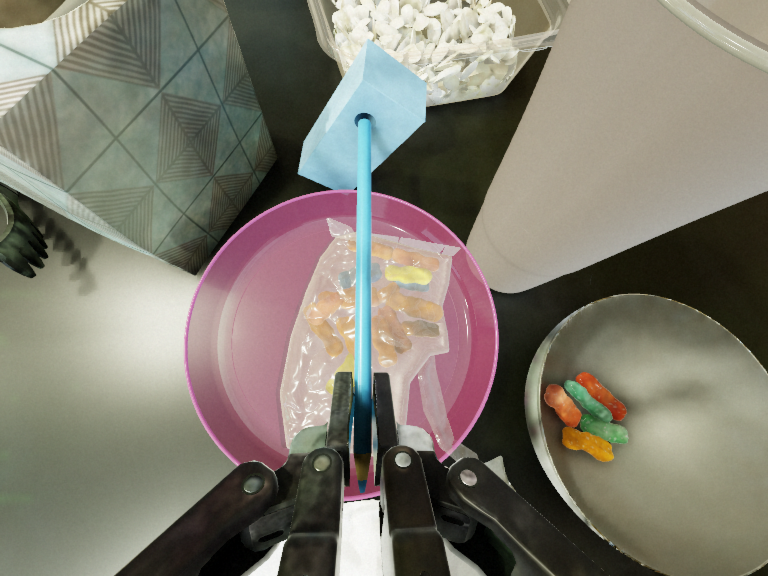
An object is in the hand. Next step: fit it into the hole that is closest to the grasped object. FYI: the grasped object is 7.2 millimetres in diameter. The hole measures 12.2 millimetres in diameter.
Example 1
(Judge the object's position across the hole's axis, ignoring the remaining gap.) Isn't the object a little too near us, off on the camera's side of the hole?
Yes
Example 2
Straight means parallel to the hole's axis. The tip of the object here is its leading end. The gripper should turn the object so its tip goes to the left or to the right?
So the tip goes to the right.
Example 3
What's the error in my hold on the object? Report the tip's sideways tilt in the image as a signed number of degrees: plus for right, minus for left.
-5.1°
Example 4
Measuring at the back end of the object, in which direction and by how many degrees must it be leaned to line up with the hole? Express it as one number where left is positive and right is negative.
+5.1°
